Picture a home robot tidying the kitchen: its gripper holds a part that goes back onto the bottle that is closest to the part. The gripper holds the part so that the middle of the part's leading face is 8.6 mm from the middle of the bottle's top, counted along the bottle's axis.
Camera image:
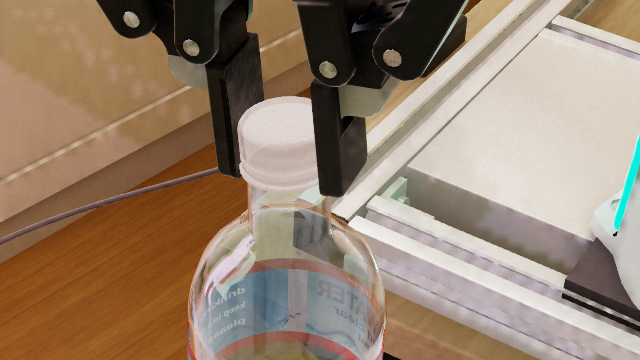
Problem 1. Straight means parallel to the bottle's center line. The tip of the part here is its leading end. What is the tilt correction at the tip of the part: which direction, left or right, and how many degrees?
Left, 6°
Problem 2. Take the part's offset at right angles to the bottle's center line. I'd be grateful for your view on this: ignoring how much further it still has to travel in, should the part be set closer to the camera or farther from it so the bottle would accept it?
farther
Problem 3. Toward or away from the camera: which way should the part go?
Away from the camera
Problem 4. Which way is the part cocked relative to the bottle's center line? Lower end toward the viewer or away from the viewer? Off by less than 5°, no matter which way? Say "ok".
ok
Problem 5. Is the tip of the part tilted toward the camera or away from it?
toward
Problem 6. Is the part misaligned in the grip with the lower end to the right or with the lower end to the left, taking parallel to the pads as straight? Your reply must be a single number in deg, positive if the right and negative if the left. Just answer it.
0
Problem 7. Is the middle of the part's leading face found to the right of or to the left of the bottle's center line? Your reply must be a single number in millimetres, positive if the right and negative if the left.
0
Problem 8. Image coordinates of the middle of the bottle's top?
(290, 183)
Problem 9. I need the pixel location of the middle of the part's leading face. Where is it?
(289, 163)
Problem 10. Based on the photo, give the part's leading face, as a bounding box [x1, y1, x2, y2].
[239, 136, 338, 192]
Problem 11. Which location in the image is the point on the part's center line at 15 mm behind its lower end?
(284, 119)
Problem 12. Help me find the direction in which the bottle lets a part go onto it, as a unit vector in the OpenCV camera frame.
[-0.03, 0.78, 0.62]
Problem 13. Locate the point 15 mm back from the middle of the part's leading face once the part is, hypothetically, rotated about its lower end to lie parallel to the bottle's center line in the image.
(290, 121)
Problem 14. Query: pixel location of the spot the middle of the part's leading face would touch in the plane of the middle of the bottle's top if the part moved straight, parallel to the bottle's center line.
(288, 187)
